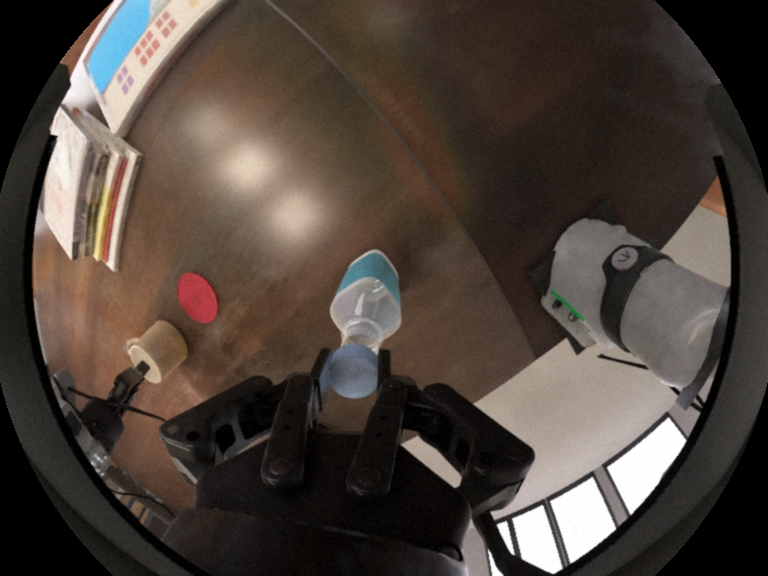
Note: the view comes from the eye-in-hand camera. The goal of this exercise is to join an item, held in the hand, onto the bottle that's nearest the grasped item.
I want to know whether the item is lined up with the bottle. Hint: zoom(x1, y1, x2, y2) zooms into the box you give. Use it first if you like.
zoom(300, 290, 410, 400)
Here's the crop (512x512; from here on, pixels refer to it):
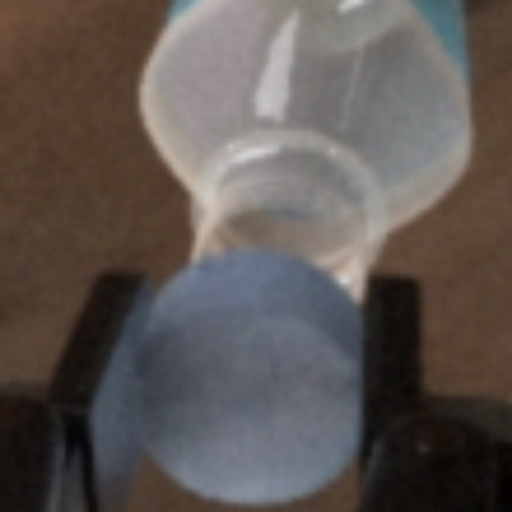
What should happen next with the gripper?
Swing the item's back end 12° away from the camera, pivoting on its leading end. Shift the item 0.11 cm right and 0.43 cm away from the camera. Then slide it straight on.
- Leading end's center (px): x=257, y=351
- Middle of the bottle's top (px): x=278, y=275
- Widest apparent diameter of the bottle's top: 175 px
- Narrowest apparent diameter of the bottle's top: 139 px
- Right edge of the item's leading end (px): x=371, y=371
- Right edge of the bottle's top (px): x=365, y=290
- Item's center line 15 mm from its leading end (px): x=248, y=406
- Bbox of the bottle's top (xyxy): [192, 201, 366, 343]
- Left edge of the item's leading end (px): x=144, y=330
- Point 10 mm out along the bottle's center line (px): x=271, y=314
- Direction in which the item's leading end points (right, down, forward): [-0.02, -0.19, 0.98]
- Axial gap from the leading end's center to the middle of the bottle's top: 2.41 cm
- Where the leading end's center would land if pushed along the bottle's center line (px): x=275, y=251
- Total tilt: 12°
